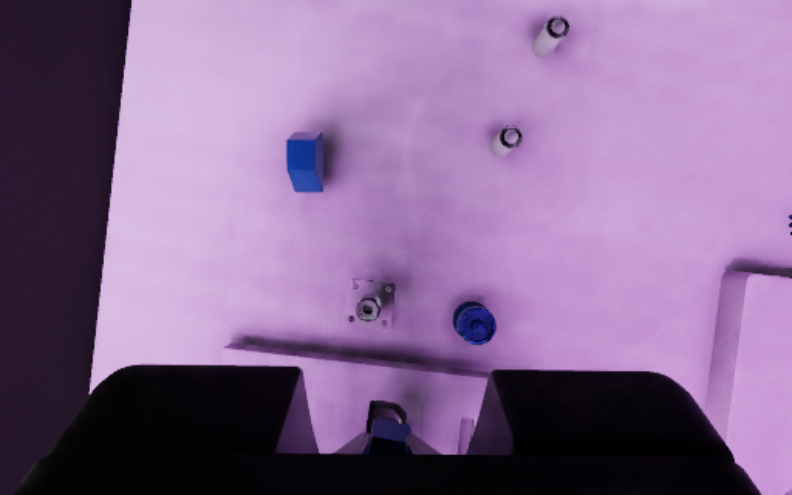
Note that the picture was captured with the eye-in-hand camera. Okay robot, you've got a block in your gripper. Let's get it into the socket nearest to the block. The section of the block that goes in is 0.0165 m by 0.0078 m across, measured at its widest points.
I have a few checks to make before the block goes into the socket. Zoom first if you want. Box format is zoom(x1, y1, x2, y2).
zoom(290, 335, 450, 495)
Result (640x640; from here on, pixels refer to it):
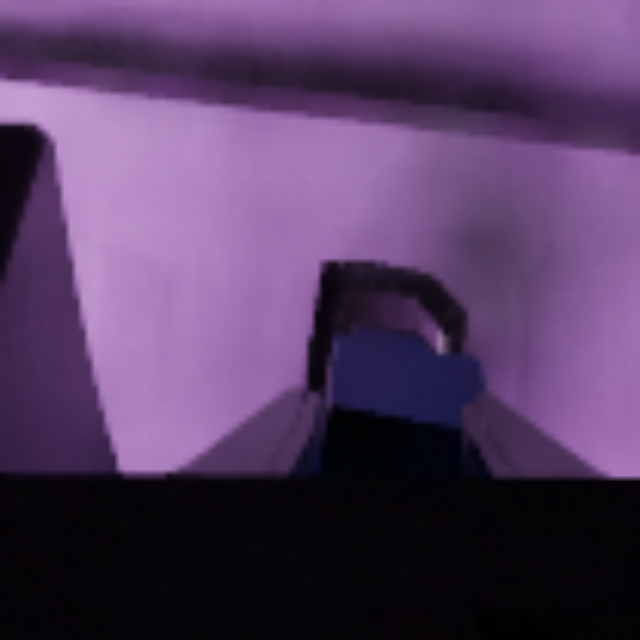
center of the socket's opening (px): (385, 394)
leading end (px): (384, 427)
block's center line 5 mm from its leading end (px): (384, 450)
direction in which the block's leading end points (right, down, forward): [-0.02, 0.02, 1.00]
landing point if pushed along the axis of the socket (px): (386, 372)

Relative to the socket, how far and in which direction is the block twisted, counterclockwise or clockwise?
It's twisted 4° clockwise.

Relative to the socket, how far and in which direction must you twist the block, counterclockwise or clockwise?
Twist it 4° counterclockwise.

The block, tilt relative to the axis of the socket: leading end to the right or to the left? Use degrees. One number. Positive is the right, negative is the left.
-1

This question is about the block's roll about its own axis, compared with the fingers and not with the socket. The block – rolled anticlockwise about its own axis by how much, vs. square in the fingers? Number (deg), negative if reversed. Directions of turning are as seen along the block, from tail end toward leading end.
-9

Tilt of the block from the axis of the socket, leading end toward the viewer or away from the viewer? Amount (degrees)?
away, 2°

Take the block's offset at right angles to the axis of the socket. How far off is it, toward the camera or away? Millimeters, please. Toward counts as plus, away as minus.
+2.0 mm
